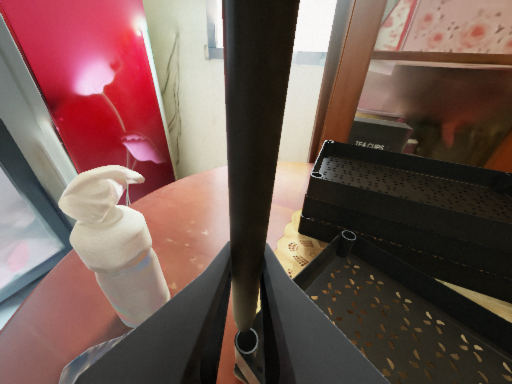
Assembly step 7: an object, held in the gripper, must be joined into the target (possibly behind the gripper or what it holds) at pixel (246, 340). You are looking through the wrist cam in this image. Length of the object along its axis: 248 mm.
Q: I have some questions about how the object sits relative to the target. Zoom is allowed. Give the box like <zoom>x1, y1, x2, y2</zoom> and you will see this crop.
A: <zoom>190, 280, 290, 380</zoom>
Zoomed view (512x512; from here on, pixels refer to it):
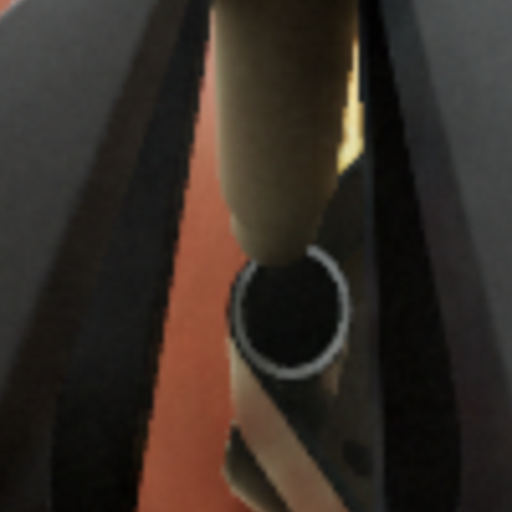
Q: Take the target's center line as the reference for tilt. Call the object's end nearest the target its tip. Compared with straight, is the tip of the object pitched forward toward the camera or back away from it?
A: The tip is pitched back away from the camera.
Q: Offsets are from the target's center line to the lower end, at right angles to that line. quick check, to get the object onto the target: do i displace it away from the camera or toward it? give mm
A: toward the camera, 9 mm
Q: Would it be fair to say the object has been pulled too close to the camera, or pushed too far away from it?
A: pushed
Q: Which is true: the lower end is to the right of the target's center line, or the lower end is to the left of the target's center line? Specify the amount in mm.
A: left, 3 mm
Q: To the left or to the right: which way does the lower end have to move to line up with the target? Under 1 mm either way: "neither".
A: right
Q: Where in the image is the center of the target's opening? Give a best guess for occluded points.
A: (291, 307)
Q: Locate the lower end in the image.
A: (275, 215)
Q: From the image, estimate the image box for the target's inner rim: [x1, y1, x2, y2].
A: [243, 254, 338, 364]
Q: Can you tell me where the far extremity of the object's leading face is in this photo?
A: (279, 166)
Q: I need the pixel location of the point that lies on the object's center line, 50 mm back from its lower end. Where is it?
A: (284, 56)
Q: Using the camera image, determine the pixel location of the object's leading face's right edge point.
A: (320, 218)
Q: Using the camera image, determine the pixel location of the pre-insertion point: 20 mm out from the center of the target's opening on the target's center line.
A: (297, 243)
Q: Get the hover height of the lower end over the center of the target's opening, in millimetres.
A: 6 mm
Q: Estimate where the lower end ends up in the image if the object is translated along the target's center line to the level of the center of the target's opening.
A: (274, 235)
